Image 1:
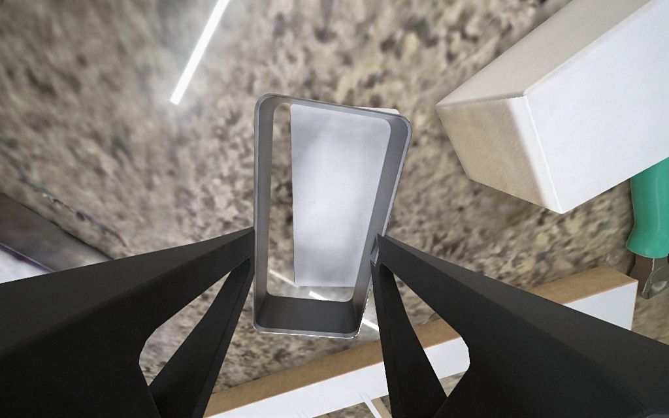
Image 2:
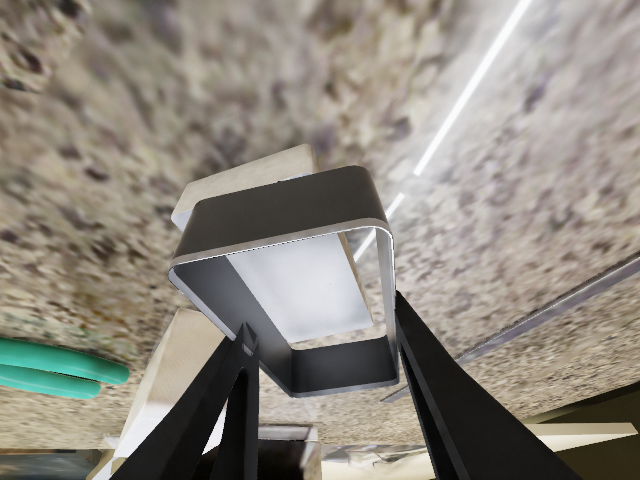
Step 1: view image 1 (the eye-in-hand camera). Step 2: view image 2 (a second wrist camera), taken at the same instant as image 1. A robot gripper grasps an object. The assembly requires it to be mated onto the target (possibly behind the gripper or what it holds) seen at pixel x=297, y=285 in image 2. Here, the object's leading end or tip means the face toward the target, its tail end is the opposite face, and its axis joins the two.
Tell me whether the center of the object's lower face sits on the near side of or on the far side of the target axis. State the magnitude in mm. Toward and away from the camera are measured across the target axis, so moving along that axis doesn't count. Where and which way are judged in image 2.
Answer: 5.8 mm to the near side
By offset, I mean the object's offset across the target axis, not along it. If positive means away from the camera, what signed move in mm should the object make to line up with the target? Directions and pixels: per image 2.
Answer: +5.8 mm
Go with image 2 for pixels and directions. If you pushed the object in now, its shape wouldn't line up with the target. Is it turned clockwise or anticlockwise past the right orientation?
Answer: It's turned clockwise past it.
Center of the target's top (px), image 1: x=339, y=211
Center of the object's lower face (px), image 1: x=320, y=220
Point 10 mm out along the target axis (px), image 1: x=340, y=219
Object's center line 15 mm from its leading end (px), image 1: x=319, y=235
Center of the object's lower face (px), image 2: x=317, y=290
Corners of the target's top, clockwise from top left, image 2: x=165, y=215, x=313, y=167, x=375, y=326, x=288, y=344
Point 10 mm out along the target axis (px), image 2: x=297, y=305
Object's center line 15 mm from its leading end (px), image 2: x=319, y=324
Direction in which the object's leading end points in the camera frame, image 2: [-0.06, -0.70, 0.71]
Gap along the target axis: 6.9 mm
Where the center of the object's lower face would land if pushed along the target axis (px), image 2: x=316, y=276
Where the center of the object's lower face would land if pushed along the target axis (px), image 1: x=320, y=215
